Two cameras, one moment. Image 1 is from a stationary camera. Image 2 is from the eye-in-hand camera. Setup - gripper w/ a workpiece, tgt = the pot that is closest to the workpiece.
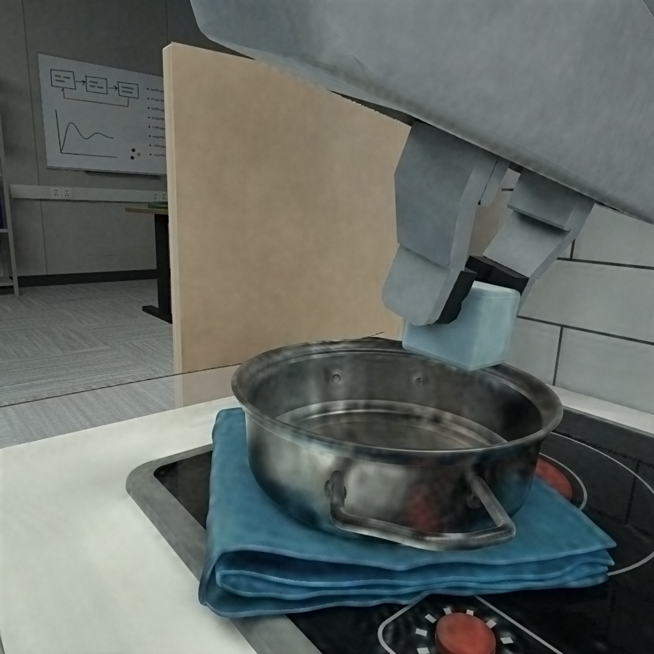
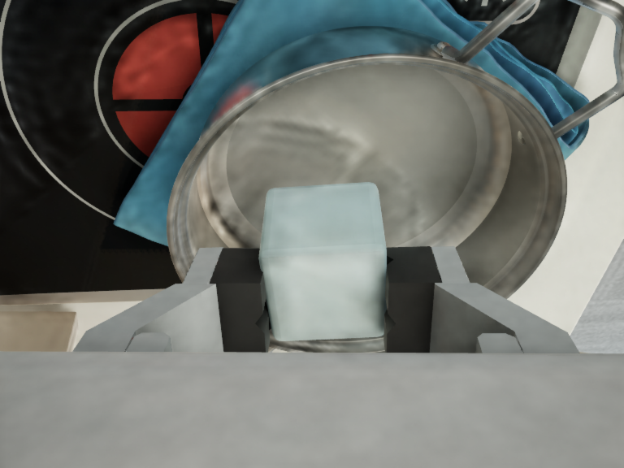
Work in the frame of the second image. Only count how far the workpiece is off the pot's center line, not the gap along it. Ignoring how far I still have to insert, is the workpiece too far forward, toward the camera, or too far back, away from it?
It's too far forward.
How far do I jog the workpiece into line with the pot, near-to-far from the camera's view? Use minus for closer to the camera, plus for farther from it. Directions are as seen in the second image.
+15.6 mm
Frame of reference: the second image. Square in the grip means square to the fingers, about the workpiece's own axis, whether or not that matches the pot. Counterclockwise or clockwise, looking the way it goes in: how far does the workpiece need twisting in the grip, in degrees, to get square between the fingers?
clockwise, 2.5 degrees
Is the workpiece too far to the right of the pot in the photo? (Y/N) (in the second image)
N
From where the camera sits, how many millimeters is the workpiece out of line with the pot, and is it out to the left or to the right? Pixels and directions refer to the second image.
9.6 mm, to the left
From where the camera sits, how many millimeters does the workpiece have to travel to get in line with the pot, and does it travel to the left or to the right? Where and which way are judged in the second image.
9.6 mm, to the right
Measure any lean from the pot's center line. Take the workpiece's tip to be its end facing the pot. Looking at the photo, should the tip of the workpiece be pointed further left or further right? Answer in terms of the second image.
It should be pointed further left.
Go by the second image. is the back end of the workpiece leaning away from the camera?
no
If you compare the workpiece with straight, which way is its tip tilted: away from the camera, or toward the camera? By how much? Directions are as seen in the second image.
Away from the camera, 5.4 degrees
